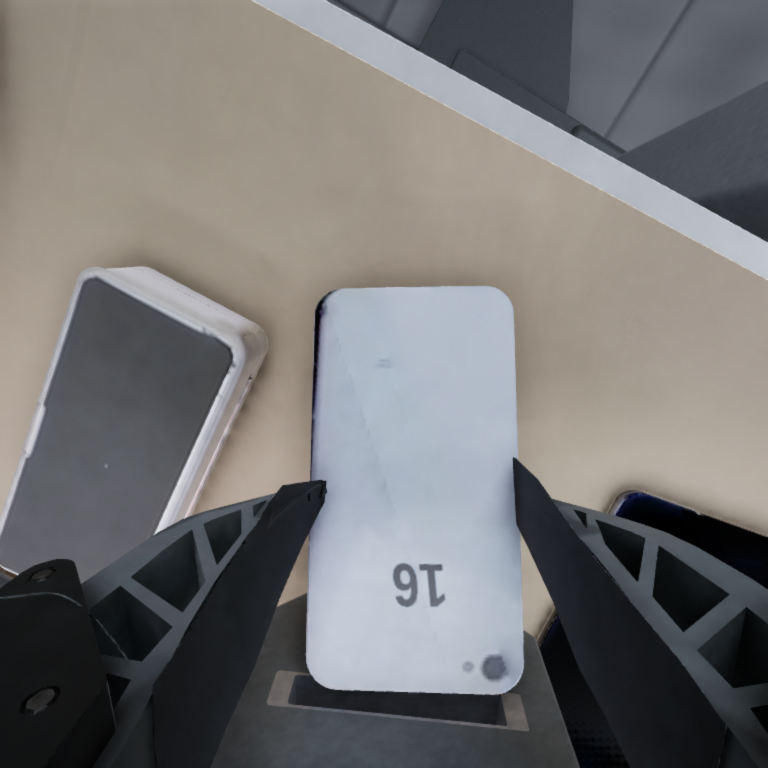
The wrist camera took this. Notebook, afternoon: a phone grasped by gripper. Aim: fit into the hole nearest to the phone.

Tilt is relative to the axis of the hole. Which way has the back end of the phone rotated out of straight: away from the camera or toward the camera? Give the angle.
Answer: Away from the camera, 21°

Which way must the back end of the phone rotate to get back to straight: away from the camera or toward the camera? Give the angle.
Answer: Toward the camera, 21°

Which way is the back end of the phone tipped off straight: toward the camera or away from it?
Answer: The back end is tipped away from the camera.

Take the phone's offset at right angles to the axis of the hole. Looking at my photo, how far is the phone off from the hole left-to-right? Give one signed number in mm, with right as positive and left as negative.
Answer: +4.1 mm

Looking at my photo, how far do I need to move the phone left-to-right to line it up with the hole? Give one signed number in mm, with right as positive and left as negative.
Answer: -4.1 mm

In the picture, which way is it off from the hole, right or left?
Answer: right

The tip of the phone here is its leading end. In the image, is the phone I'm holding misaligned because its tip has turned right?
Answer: Yes

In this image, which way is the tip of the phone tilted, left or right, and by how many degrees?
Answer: Right, 6 degrees

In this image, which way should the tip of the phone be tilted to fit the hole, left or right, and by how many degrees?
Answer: Left, 6 degrees
